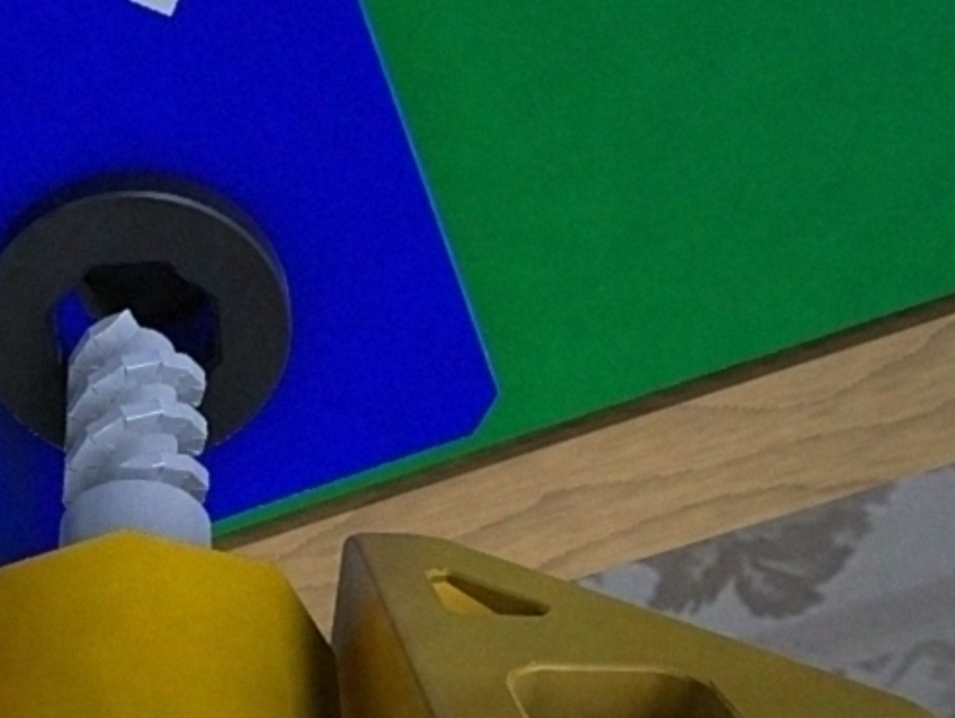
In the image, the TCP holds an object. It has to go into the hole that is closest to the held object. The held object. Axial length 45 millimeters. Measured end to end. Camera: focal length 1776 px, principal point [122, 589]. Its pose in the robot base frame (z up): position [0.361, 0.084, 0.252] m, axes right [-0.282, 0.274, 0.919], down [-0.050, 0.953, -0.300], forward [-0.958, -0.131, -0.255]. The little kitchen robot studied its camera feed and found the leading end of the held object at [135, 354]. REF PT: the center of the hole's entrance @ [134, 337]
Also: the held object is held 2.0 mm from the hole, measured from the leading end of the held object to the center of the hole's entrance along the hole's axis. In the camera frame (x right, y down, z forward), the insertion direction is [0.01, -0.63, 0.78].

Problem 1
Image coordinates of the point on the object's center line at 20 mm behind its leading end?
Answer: [135, 557]

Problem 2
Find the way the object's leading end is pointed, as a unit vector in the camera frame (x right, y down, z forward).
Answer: [0.01, -0.77, 0.63]

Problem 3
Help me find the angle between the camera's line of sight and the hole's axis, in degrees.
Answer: 31

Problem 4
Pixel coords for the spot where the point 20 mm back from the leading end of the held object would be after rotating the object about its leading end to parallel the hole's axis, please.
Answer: [133, 512]

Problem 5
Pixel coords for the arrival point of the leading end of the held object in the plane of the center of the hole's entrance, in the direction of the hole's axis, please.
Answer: [135, 341]

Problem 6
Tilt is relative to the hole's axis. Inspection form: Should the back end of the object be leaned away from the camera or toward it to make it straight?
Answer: The back end should be leaned 12° toward the camera.

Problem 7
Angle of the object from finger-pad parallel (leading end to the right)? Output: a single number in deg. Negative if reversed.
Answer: 0

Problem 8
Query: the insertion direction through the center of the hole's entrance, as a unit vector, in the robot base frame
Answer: [-0.72, -0.70, 0.00]

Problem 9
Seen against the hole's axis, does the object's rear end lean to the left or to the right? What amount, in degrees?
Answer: 0°

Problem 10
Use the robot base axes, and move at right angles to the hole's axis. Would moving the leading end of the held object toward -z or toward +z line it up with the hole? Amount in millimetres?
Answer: 0.0 mm

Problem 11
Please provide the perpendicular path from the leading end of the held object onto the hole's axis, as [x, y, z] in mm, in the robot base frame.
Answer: [0.2, -0.2, 0.0]

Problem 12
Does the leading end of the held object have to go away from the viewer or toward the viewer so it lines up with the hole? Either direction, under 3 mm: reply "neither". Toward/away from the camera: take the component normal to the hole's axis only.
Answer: neither

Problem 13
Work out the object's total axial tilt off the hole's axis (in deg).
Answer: 12
